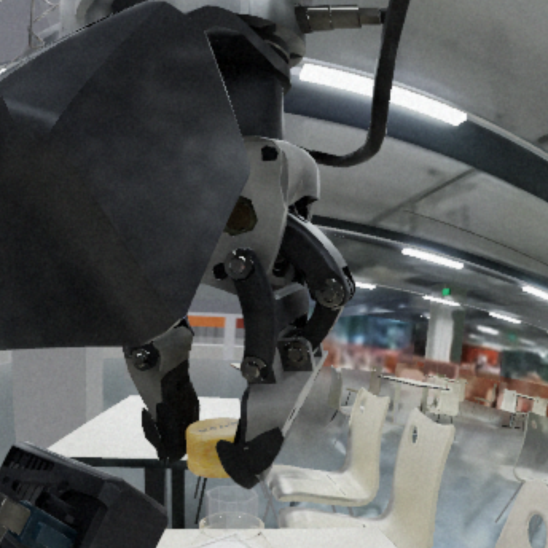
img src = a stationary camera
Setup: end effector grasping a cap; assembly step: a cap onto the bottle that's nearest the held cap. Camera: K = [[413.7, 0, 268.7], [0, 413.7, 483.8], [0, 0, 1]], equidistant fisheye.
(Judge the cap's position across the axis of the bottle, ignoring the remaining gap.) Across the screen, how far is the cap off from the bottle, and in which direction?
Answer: 5 mm to the left

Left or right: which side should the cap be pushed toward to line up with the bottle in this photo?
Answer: right

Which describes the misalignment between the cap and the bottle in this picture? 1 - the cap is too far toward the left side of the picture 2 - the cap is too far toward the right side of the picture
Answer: 1

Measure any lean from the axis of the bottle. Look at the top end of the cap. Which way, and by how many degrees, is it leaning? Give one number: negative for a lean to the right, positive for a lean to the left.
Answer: +3°

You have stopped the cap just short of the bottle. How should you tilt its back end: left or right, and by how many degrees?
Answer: Right, 3°

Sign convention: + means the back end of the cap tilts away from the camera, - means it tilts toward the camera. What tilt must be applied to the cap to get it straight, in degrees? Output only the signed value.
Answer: +6
